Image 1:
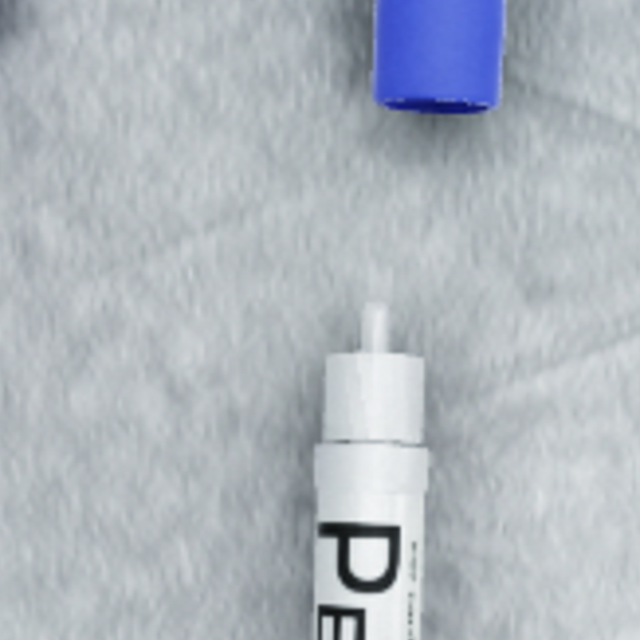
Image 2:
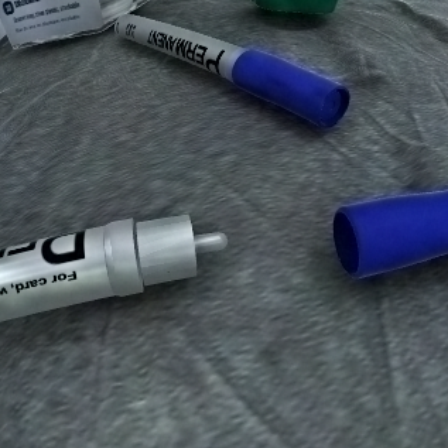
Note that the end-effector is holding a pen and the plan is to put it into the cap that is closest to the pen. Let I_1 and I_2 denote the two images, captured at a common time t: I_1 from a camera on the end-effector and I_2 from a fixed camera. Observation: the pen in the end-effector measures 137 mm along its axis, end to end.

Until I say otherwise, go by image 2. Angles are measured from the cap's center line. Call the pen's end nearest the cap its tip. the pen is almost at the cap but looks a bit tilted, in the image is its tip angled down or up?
its tip is angled down.
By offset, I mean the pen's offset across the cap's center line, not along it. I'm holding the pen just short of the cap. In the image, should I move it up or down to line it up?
down
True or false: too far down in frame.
False
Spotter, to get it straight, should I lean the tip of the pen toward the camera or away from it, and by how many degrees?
Toward the camera, 7.0°
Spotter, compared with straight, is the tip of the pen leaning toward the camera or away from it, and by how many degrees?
Away from the camera, 7.0°
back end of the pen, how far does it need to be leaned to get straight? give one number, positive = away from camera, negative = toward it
+7.0°
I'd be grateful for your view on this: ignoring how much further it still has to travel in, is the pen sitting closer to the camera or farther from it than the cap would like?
farther
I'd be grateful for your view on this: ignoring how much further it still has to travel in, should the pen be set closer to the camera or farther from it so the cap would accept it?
closer
